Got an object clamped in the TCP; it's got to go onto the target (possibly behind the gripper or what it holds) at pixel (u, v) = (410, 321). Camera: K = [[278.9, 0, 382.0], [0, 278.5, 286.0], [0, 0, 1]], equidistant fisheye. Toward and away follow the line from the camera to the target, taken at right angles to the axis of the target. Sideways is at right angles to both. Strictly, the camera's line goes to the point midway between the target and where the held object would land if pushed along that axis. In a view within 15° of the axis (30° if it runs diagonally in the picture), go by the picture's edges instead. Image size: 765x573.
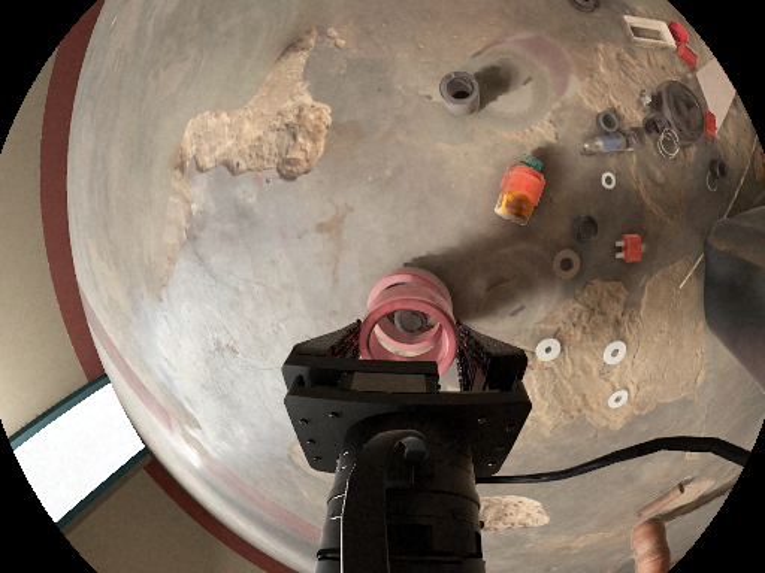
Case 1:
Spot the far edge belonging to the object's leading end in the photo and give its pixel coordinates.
(390, 360)

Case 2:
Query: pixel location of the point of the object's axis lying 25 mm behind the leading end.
(408, 343)

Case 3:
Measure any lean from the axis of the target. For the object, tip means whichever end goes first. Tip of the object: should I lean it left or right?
Right.

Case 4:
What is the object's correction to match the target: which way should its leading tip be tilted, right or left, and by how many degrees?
Right, 12.6 degrees

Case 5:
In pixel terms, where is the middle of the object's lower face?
(408, 326)

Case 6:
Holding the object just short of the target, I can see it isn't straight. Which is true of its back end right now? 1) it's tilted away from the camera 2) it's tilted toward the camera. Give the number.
2

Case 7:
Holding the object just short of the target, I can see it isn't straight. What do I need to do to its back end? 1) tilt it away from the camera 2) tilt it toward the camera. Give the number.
1

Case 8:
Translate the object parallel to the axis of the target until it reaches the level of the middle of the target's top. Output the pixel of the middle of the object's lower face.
(411, 321)

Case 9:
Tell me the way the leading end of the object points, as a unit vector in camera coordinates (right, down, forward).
[0.09, -0.32, 0.94]

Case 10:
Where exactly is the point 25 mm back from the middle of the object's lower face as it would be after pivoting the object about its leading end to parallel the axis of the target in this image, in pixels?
(399, 342)
